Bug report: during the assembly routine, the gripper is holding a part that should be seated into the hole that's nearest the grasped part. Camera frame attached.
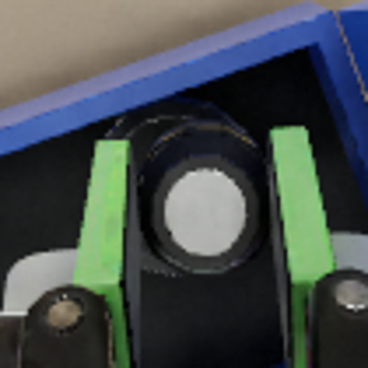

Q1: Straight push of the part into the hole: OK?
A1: Not yet. Tilt the part's tail end 5.8 degrees further from the camera, pivoting on its leading end. Move the part 6.5 mm to the left and 2.6 mm further from the camera. Then slide it straight in.
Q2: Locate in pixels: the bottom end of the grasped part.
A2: (205,185)
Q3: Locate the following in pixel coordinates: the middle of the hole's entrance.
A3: (175,187)
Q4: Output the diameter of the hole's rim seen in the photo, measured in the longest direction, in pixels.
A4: 144
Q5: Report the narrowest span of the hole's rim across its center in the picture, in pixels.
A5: 139
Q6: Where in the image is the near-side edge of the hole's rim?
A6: (181,115)
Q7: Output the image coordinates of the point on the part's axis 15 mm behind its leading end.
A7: (205,200)
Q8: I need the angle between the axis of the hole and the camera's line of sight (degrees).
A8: 16.8
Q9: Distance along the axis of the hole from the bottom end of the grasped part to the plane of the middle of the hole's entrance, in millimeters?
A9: Hard to tell from this far: roughly 2 to 21 mm. A closer look would settle it.
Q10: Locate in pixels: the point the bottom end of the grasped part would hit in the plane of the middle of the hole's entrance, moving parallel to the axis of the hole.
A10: (205,178)
